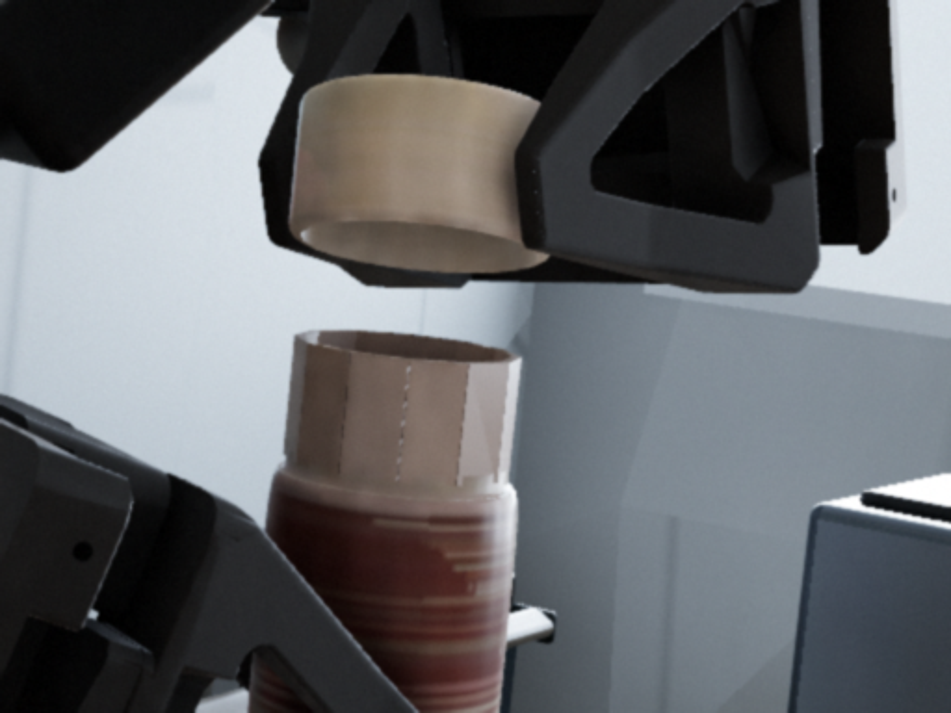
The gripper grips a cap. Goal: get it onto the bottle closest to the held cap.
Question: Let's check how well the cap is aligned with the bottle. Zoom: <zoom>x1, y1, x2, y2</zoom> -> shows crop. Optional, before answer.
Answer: <zoom>180, 0, 610, 430</zoom>
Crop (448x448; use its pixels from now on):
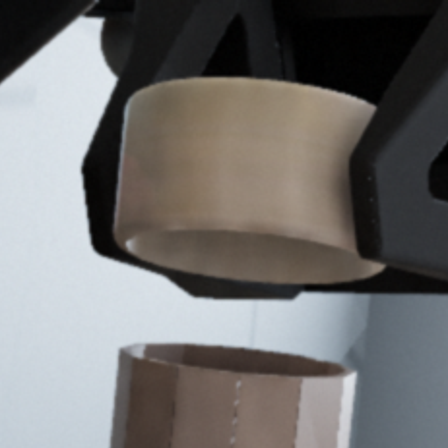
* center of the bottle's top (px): [238, 358]
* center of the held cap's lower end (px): [249, 258]
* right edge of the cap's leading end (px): [387, 271]
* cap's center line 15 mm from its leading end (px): [259, 157]
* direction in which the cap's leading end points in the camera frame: [-0.09, 0.99, -0.14]
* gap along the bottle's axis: 14.7 mm
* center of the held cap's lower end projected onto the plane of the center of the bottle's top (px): [240, 359]
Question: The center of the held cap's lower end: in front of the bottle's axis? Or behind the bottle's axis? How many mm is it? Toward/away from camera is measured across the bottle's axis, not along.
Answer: Hard to tell from this view: probably between 5.0 mm in front and 5.0 mm behind. A closer look or another angle would help.
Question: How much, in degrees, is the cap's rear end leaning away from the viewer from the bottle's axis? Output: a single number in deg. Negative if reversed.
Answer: 15
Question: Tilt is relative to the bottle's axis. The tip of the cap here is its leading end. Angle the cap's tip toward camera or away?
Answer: away
